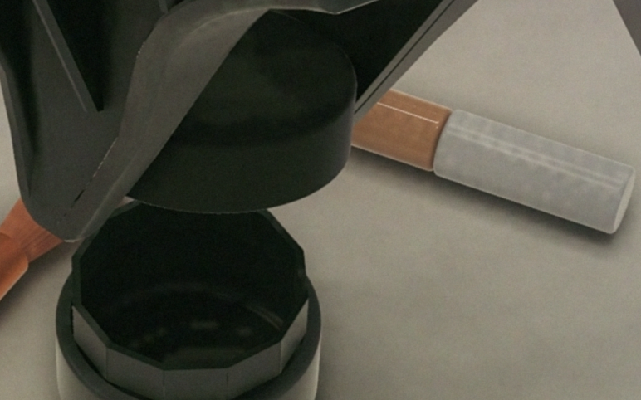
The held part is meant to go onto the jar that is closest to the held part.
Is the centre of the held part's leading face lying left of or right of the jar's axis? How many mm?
2.4 mm right
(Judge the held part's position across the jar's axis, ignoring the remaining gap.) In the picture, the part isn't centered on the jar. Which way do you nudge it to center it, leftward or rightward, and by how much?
Leftward, 2.4 mm
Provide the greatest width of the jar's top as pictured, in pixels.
236
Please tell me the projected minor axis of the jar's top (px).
181
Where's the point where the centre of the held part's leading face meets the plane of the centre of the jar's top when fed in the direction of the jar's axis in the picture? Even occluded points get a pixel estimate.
[203, 268]
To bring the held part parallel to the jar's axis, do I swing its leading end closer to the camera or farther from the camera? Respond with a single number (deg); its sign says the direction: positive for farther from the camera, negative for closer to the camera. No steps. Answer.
16
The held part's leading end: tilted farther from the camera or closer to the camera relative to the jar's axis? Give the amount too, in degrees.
16 deg closer
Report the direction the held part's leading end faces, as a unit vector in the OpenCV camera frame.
[-0.08, 0.83, 0.55]
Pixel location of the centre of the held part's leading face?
[206, 137]
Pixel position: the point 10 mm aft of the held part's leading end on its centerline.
[209, 84]
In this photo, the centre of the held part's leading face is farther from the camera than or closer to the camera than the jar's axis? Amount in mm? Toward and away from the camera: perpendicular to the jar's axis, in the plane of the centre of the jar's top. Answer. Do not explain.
2.0 mm farther
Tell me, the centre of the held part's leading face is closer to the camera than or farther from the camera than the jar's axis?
Farther
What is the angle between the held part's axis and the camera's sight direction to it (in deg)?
59
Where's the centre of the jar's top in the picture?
[189, 277]
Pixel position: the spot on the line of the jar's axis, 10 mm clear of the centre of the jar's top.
[189, 239]
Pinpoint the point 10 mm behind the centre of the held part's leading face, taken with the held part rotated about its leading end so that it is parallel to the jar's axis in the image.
[207, 95]
